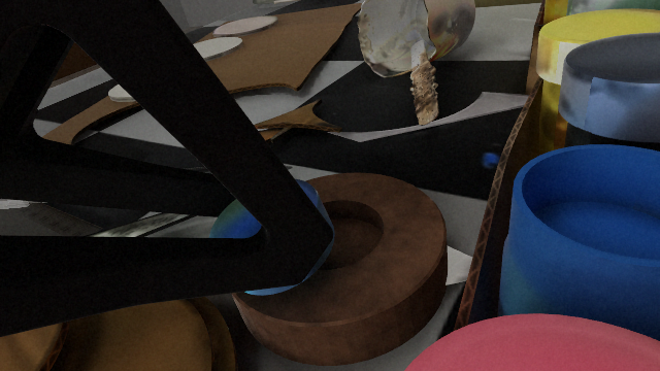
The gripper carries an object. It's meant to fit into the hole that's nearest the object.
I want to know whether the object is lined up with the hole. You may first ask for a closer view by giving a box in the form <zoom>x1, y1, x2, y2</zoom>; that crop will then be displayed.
<zoom>80, 1, 450, 371</zoom>
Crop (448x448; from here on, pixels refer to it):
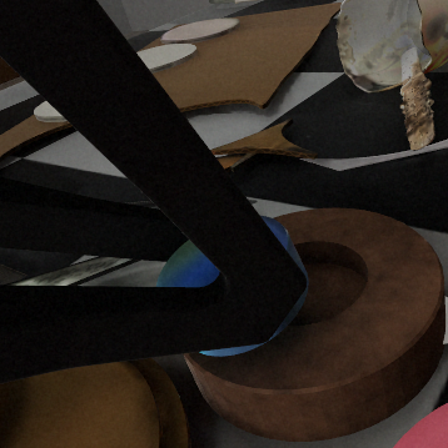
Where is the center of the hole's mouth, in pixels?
(304, 279)
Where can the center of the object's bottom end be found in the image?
(244, 300)
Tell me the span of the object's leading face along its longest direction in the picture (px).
139 px
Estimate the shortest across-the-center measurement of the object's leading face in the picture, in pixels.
86 px
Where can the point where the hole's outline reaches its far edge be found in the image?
(291, 245)
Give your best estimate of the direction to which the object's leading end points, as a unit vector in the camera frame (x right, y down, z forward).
[0.34, 0.76, 0.56]
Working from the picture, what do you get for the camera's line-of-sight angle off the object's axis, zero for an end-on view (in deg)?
51.1°
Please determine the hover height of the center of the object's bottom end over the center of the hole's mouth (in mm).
4.6 mm
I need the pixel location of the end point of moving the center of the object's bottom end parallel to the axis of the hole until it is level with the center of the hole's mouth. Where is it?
(250, 316)
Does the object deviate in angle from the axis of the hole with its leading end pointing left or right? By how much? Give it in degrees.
Right, 9.4°
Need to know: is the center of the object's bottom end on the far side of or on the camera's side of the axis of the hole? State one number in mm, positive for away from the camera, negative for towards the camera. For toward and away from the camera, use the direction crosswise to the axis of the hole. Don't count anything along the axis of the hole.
-6.8
